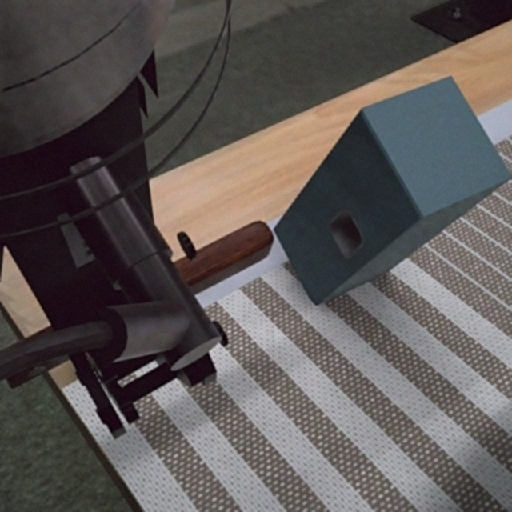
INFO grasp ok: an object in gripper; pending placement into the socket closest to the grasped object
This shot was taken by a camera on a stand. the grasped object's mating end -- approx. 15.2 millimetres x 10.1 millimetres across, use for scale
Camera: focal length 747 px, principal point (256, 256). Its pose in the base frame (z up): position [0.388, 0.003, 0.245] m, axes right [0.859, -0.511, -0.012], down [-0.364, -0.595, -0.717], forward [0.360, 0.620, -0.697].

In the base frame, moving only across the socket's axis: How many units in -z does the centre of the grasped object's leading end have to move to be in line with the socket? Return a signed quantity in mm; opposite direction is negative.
+6.0
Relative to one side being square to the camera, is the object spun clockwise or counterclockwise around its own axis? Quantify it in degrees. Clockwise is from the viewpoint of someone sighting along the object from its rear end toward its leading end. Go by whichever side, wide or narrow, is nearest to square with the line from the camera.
20.1 deg counterclockwise
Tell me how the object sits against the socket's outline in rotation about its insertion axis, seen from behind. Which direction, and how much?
Counterclockwise, 8.7 degrees
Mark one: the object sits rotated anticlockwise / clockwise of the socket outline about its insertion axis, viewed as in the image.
anticlockwise
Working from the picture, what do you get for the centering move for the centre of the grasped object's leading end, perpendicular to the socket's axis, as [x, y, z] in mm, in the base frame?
[0.0, -7.6, -6.0]
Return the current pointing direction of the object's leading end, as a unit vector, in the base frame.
[1.00, 0.05, 0.05]
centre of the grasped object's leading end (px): (268, 235)
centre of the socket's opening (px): (345, 233)
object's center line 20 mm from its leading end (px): (217, 261)
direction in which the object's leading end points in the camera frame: [0.83, -0.43, 0.36]
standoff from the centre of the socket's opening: 26.8 mm
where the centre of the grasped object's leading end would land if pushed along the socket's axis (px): (334, 208)
